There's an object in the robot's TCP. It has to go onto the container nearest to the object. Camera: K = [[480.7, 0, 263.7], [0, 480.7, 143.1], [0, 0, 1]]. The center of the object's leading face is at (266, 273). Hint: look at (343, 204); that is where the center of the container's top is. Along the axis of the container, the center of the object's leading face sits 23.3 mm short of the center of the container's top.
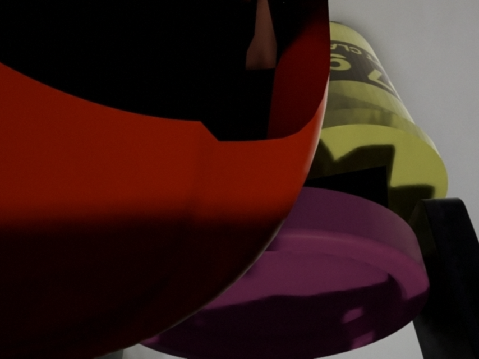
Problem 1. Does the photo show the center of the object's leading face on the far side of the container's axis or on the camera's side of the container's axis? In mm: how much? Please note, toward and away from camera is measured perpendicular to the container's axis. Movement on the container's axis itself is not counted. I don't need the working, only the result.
camera's side, 12.7 mm
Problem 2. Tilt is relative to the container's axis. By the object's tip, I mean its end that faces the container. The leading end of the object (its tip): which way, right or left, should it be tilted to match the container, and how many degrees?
Left, 2°
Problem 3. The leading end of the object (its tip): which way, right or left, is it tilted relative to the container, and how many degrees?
Right, 2°
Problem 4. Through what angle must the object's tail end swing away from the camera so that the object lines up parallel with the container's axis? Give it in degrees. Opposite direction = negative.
-8
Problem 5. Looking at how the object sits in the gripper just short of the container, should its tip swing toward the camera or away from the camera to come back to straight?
Its tip should swing 8° away from the camera.
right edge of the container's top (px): (448, 189)
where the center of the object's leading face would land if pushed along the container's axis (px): (260, 175)
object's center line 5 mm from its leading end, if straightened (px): (268, 300)
